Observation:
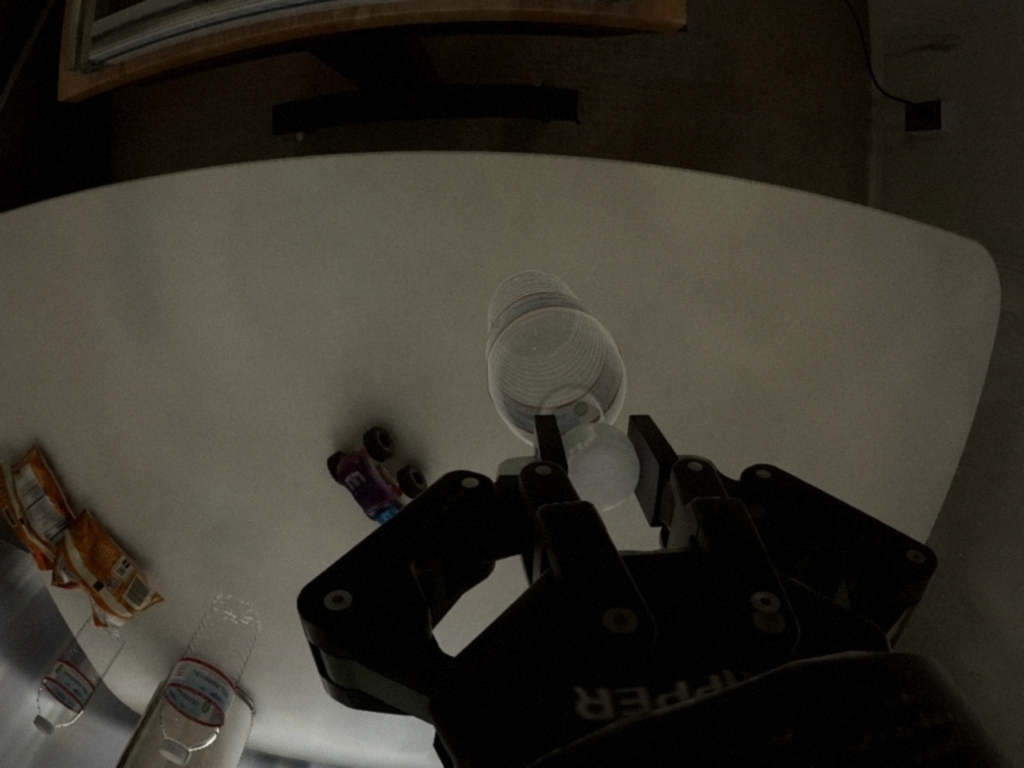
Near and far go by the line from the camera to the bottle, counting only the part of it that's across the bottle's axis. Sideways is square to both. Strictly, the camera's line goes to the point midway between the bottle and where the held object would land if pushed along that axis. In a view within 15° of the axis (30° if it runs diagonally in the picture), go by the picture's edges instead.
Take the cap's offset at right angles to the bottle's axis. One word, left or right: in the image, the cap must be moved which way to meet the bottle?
left

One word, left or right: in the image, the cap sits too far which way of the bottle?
right

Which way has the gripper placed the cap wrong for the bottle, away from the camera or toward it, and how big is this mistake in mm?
Away from the camera, 5 mm.
